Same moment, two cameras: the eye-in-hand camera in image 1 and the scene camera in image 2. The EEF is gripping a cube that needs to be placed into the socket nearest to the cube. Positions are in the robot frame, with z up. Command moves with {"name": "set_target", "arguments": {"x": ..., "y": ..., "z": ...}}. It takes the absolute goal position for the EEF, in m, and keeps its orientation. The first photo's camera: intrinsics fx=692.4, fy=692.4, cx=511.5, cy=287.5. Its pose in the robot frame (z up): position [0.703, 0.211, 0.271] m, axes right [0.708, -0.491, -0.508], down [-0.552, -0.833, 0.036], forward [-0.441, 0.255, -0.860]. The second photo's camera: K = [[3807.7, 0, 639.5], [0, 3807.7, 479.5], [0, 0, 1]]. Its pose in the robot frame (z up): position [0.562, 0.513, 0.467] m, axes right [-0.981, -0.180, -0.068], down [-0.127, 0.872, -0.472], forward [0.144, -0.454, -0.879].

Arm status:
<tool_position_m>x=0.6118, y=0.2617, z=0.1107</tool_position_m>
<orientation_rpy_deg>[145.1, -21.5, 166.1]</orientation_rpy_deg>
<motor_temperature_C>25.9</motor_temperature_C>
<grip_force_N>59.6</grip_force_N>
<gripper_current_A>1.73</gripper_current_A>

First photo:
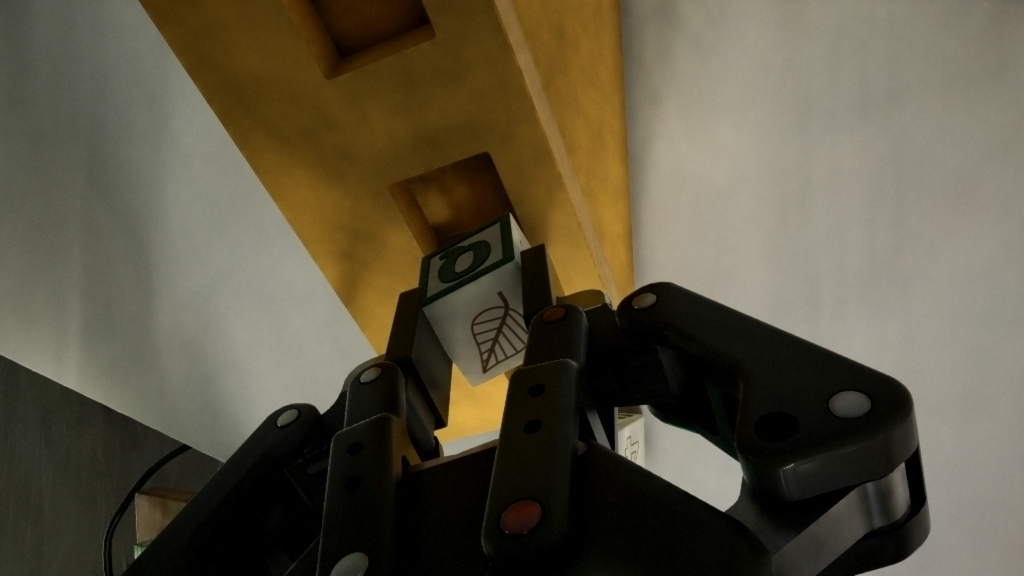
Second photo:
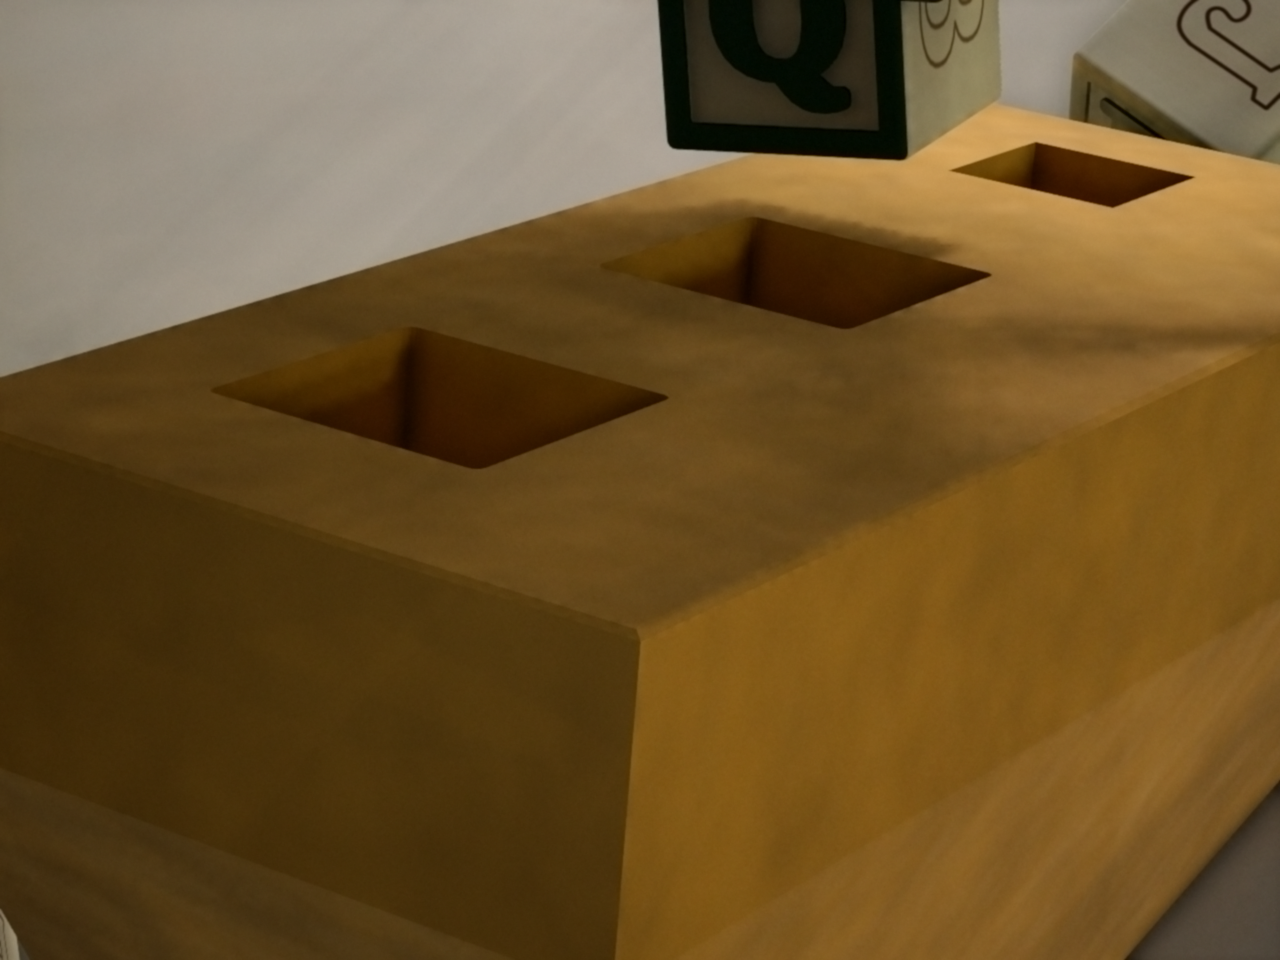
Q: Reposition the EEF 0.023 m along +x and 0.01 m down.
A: {"name": "set_target", "arguments": {"x": 0.6348, "y": 0.2617, "z": 0.1007}}
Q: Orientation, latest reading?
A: [145.1, -21.5, 166.1]
